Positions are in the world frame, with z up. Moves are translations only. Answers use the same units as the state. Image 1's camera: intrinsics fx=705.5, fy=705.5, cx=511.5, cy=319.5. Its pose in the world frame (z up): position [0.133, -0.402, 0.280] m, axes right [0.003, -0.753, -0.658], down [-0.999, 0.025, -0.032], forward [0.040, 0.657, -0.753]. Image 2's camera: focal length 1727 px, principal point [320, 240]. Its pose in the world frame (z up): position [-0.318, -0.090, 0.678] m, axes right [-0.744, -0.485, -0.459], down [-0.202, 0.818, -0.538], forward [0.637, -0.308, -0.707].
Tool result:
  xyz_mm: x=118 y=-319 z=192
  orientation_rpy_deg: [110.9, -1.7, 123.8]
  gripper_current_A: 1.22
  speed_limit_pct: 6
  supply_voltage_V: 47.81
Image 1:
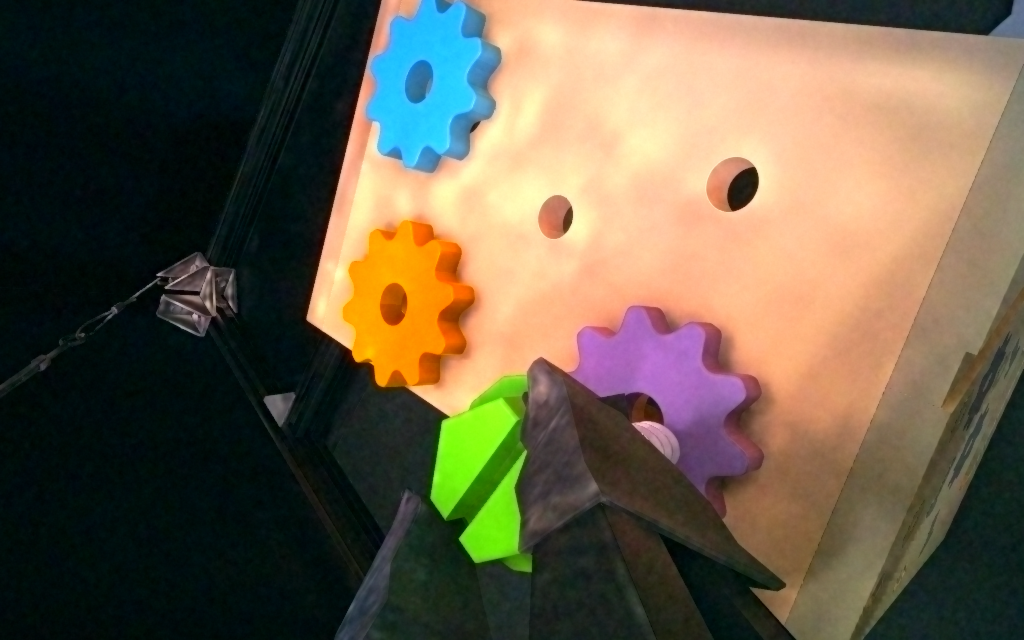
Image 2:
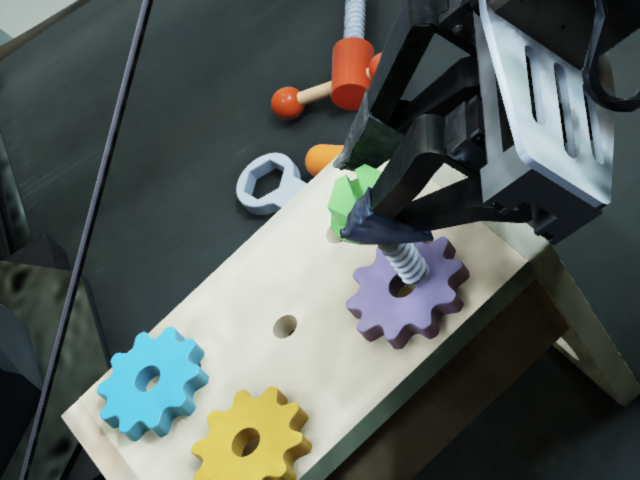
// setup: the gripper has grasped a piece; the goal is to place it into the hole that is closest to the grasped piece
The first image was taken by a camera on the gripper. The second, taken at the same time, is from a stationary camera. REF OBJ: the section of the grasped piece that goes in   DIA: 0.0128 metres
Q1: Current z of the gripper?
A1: 192

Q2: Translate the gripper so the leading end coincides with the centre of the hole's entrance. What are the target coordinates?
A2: x=123 y=-313 z=191
